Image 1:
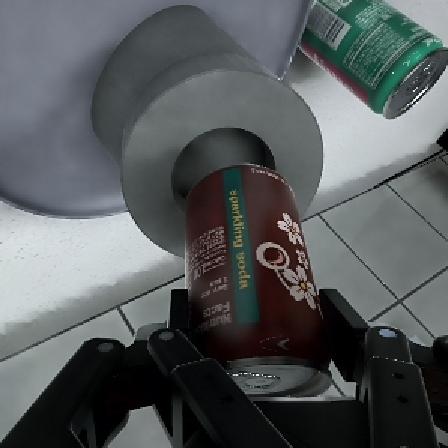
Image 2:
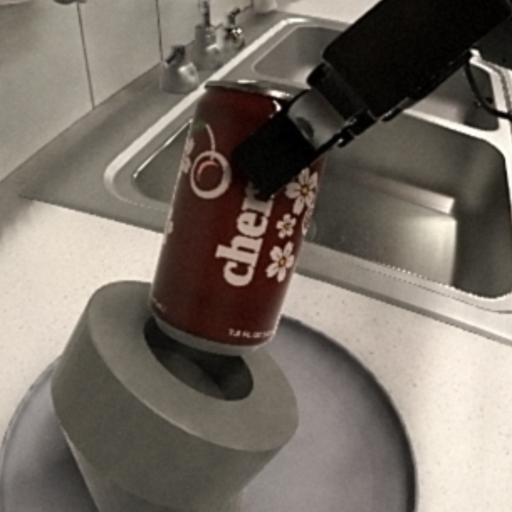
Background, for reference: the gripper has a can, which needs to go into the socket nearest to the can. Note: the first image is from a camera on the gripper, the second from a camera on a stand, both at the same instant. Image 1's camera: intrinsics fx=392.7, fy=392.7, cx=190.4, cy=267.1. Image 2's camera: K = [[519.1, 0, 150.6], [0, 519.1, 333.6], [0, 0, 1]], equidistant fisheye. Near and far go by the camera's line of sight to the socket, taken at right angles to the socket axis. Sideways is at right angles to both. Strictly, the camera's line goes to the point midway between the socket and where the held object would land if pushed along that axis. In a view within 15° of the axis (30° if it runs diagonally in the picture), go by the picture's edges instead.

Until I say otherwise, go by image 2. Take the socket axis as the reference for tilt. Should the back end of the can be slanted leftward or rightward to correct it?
It should be slanted rightward.
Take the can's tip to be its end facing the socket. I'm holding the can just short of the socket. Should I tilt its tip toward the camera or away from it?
Away from the camera.
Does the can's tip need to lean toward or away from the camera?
It needs to lean away from the camera.
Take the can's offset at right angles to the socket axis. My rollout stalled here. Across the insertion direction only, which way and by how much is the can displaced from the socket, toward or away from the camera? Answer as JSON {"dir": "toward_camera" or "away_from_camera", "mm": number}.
{"dir": "toward_camera", "mm": 5.4}
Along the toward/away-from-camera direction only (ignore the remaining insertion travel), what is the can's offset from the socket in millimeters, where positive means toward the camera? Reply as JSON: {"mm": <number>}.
{"mm": 5.4}
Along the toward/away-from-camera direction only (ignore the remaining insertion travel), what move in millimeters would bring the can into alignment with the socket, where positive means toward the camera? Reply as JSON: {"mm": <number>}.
{"mm": -5.4}
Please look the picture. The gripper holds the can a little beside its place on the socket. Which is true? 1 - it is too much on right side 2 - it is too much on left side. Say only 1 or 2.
2
